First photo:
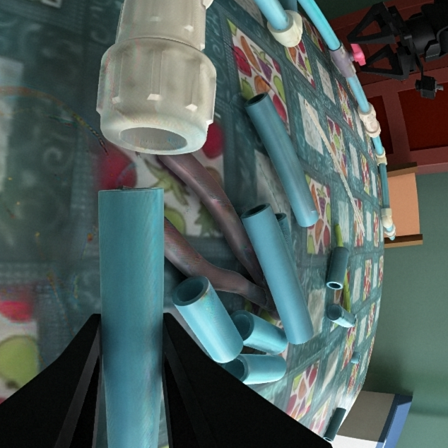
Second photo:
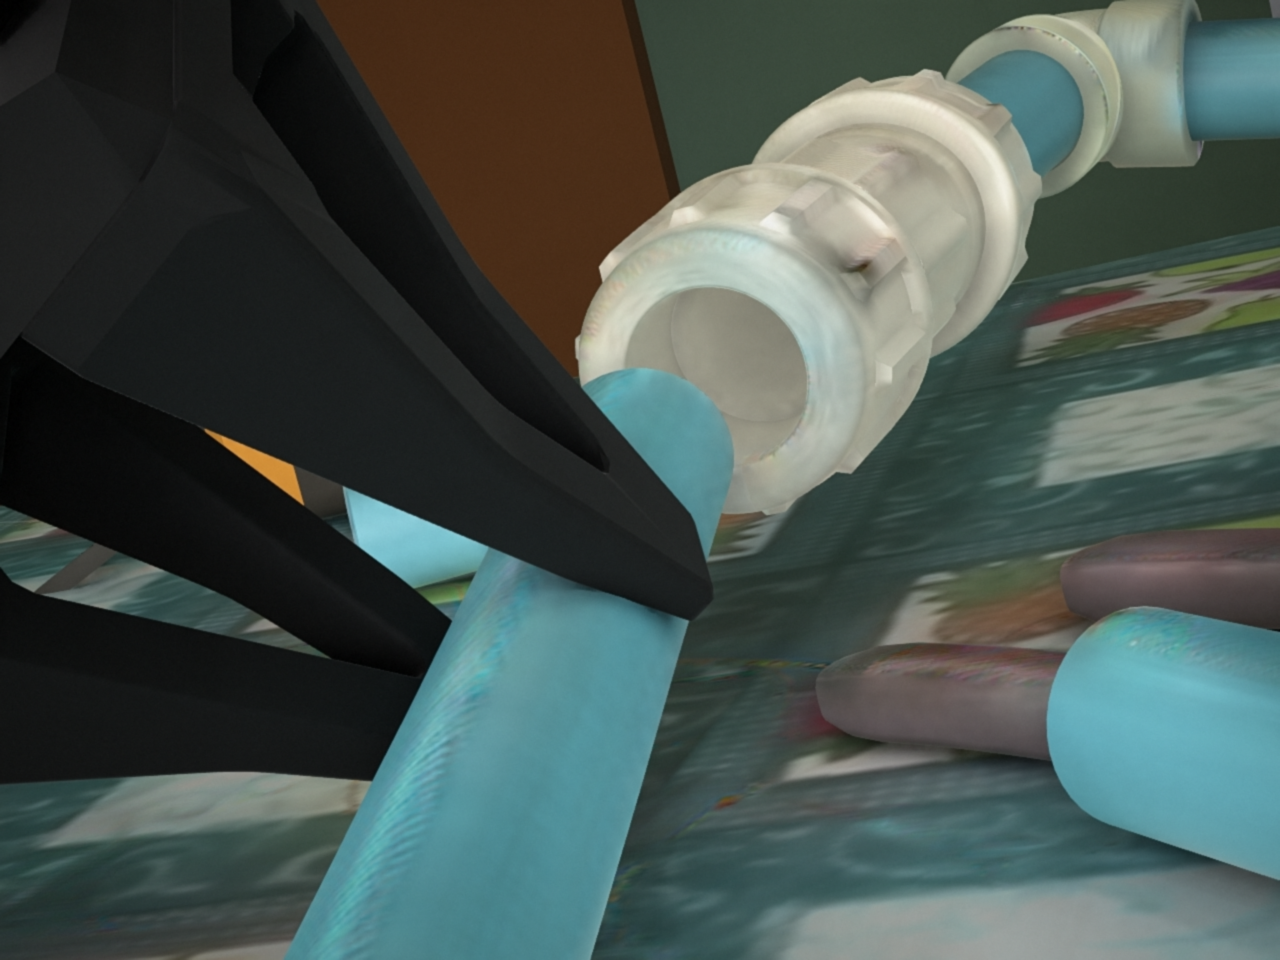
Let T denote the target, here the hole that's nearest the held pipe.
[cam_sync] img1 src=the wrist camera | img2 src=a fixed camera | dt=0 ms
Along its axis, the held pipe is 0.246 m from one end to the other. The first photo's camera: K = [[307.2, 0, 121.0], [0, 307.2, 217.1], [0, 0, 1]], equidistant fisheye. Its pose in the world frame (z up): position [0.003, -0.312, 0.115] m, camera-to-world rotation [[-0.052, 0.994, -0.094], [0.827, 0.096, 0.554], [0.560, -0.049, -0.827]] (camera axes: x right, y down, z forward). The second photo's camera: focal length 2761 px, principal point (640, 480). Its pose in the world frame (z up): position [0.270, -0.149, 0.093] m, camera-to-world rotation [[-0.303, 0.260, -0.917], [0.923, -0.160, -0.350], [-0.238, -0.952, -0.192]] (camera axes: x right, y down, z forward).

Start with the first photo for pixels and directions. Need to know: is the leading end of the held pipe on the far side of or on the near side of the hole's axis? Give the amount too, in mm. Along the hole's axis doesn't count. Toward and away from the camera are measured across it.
Far side, 0.2 mm
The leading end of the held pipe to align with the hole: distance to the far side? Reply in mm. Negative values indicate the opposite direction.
-0.2
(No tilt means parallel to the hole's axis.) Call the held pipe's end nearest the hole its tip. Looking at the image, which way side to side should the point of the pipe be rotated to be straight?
Right
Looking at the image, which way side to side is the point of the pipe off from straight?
Left
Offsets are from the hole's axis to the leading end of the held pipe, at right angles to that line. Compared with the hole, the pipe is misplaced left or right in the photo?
Left
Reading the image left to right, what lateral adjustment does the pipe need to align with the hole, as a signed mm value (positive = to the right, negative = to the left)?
+5.4 mm
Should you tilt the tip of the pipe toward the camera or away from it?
away
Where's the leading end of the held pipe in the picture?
(130, 187)
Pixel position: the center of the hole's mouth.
(153, 140)
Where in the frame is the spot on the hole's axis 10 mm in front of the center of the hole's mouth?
(149, 169)
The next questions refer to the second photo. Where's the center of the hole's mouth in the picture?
(714, 378)
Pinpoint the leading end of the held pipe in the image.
(641, 454)
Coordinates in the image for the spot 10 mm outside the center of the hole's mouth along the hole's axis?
(687, 403)
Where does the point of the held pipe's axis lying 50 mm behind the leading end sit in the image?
(574, 625)
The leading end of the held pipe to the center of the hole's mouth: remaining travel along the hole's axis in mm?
16.5 mm
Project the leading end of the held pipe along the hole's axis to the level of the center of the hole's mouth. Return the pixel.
(688, 410)
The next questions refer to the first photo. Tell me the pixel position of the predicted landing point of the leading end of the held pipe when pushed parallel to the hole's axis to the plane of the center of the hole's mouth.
(136, 138)
